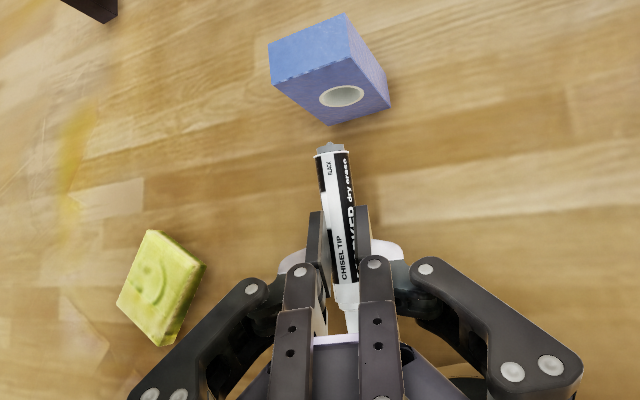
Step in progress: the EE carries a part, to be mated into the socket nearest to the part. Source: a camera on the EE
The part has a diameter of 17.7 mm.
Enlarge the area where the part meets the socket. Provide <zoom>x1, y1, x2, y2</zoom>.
<zoom>220, 30, 480, 290</zoom>
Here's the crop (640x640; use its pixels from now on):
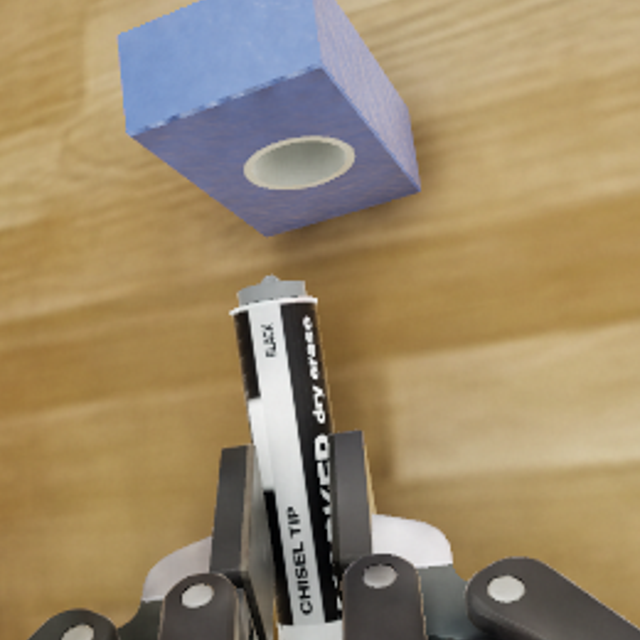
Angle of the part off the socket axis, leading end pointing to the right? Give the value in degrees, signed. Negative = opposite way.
-1
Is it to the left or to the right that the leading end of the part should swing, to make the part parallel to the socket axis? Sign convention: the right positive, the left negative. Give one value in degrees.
1
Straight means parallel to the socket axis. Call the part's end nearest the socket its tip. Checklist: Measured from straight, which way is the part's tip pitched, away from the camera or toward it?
The tip is pitched 10° toward the camera.
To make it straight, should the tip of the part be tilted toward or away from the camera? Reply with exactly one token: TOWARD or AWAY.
AWAY
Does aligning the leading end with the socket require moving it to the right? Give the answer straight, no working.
yes
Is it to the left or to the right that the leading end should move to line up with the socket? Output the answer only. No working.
right
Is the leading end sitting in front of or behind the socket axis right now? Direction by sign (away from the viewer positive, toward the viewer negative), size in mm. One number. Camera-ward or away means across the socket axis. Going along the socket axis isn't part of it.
3.6
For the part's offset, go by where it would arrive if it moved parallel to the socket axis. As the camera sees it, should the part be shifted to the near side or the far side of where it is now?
the near side
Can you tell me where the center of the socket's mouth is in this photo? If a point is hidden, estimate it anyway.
[299, 164]
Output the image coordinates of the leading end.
[269, 275]
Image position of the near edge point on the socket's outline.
[297, 142]
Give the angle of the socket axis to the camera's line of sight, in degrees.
64 degrees
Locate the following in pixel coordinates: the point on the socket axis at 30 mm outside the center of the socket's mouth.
[318, 305]
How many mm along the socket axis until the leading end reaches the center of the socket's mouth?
21.2 mm
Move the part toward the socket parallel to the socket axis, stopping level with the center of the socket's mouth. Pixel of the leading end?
[257, 178]
